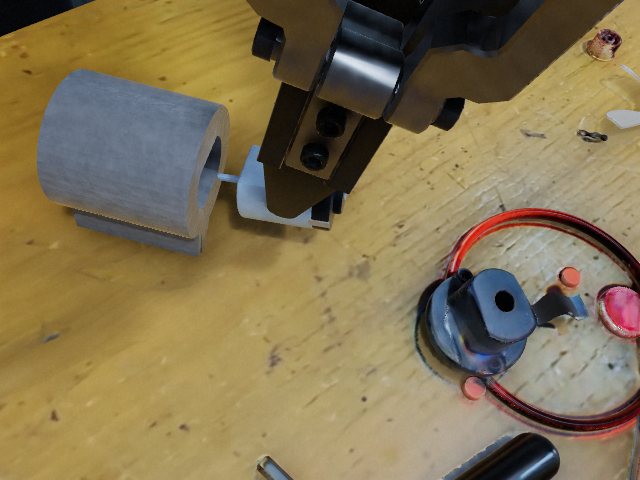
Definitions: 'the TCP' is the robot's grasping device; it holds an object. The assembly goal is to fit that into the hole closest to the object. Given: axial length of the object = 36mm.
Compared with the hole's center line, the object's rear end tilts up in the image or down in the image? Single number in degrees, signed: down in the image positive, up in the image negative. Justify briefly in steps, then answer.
Leading end at [217, 176]
30 mm back along its center line: [323, 193]
If it were straight, that would be at [322, 203]
The difference has a component of 10.1 px up in the image
At about 3.65 px/mm, that's 10.1 / 3.65 = 2.8 mm
Its rear end leans asin(2.8 / 30) = 5° that way, so its leading end points down in the image
=> -5
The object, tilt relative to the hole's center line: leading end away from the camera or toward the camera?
Away
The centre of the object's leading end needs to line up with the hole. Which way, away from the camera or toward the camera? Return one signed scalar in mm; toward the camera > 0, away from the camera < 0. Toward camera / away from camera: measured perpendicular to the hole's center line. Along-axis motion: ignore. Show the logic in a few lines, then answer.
Leading end at [217, 176], hole at [209, 172]
Gap along the axis ≈ 2.4 mm
Pushed straight in, it lands at [209, 174]
Its miss has a component of 0.1 px away from the camera
Scale that way ≈ 0.79 px/mm
Offset = 0.1 / 0.79 = 0.1 mm
=> 0.1
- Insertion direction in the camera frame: [-0.97, -0.25, 0.00]
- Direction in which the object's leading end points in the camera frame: [-0.98, -0.17, 0.13]
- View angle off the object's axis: 72°
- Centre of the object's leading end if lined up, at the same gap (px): [218, 175]
